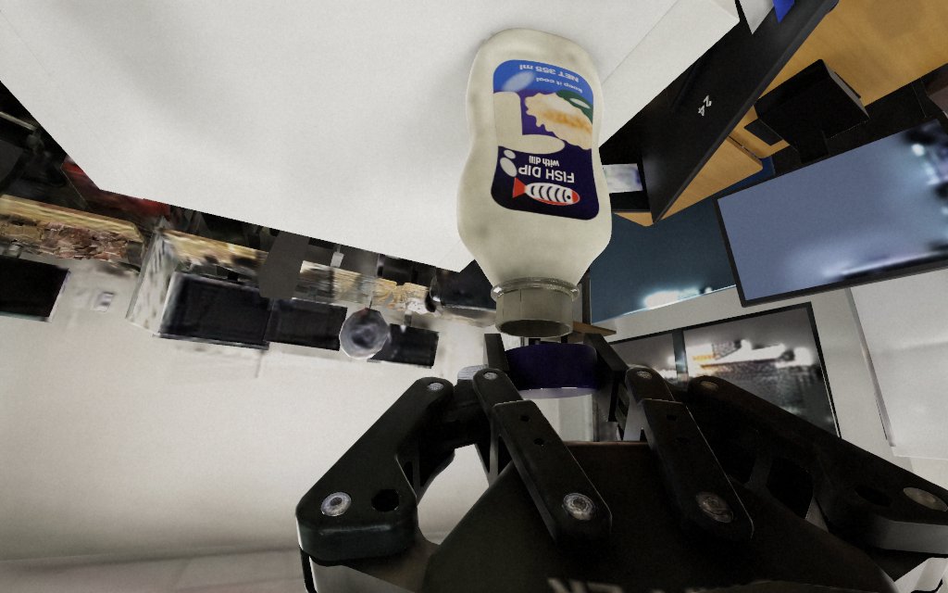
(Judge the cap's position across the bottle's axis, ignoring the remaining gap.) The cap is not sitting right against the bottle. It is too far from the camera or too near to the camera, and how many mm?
Too near to the camera, by 6.1 mm.
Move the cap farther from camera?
Yes
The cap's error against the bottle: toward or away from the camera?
Toward
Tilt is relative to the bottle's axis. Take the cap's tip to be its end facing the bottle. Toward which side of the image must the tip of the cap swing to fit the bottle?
Right
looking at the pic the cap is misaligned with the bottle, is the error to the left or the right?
to the right
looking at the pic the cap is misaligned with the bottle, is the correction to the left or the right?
to the left
